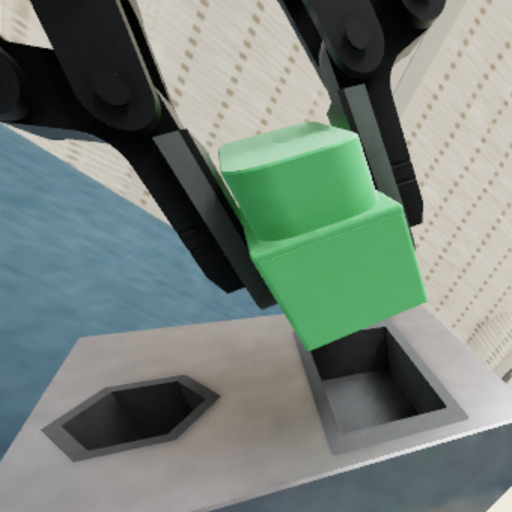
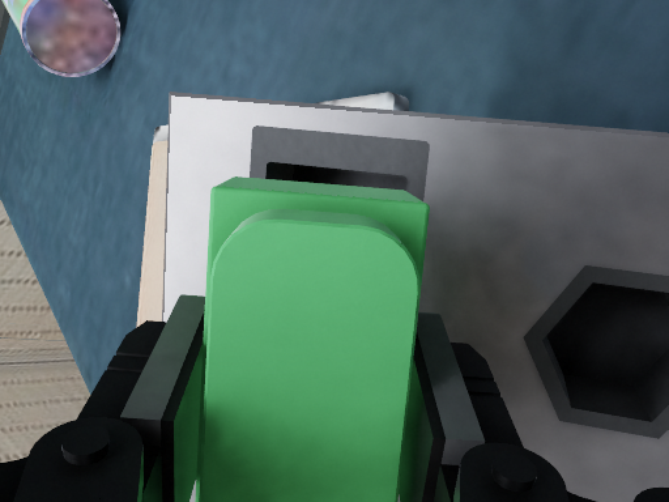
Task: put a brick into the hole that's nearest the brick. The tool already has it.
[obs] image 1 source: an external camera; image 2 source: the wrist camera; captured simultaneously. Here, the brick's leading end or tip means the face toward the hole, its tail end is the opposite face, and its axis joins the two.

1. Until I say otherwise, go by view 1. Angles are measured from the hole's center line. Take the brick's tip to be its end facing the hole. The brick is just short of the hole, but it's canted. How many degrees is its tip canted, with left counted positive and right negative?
-15°
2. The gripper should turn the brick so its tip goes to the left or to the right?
So the tip goes to the left.
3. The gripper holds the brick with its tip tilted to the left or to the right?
The tip is tilted to the right.
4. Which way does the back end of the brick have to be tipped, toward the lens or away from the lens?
Away from the lens
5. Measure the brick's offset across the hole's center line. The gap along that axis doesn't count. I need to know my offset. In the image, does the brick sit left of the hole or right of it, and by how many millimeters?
Left of it, 5 mm
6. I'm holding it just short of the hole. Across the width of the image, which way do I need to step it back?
To the right.
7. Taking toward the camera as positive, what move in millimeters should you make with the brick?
-1 mm
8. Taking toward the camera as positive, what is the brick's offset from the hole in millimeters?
1 mm
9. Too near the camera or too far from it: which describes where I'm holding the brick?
Too near the camera.
